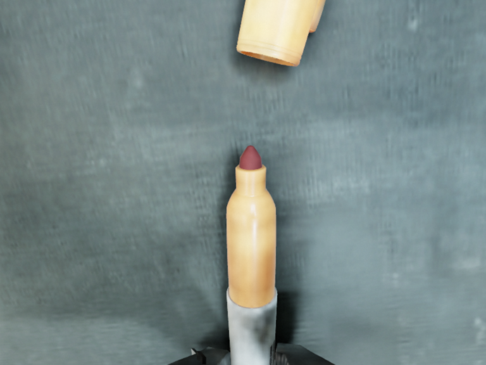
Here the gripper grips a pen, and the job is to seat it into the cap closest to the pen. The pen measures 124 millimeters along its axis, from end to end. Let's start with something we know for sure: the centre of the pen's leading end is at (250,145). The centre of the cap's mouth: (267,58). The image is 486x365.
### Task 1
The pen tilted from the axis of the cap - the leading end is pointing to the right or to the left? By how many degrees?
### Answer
Left, 14°
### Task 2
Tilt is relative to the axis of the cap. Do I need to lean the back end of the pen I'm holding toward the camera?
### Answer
Yes.
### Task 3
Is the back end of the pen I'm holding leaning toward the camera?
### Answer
No.
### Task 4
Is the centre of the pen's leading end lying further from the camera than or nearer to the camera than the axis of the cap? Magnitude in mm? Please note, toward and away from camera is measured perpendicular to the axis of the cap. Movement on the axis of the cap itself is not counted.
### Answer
Unclear from this view: somewhere between 13 mm nearer and 3 mm nearer. A closer look or another angle would help.
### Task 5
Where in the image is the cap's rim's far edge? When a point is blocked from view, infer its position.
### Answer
(266,60)
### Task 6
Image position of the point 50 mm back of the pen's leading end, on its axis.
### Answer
(252,332)
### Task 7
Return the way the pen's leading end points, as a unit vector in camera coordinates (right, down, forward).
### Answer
[-0.02, -0.94, -0.35]
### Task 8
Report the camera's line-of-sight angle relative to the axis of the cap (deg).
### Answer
85°
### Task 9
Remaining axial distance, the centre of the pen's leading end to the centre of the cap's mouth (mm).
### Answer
17 mm
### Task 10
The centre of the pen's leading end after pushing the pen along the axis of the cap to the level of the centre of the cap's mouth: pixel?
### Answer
(272,57)
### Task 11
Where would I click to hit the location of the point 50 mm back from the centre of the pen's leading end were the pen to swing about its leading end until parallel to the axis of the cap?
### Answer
(203,335)
